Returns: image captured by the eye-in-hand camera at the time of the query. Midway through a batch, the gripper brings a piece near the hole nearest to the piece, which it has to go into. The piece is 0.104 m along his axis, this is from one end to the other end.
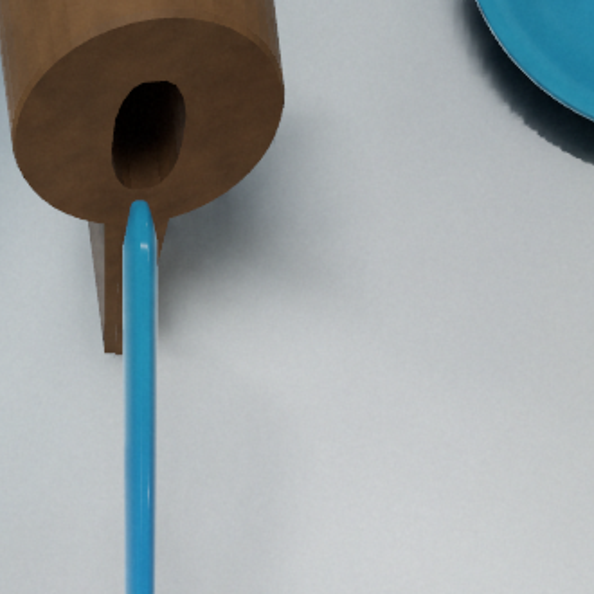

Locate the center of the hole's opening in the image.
(147, 140)
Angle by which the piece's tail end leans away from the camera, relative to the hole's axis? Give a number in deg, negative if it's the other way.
9
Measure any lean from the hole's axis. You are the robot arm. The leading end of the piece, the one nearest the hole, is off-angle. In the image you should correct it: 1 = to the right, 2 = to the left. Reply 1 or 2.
2
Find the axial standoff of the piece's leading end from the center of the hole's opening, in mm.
10.3 mm
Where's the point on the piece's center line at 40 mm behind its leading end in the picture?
(139, 561)
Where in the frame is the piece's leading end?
(139, 206)
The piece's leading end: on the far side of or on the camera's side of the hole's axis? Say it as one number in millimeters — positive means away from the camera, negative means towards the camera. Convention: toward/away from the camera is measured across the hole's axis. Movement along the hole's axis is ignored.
-4.5
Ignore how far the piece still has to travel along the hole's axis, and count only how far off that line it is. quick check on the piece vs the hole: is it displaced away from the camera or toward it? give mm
toward the camera, 4.5 mm
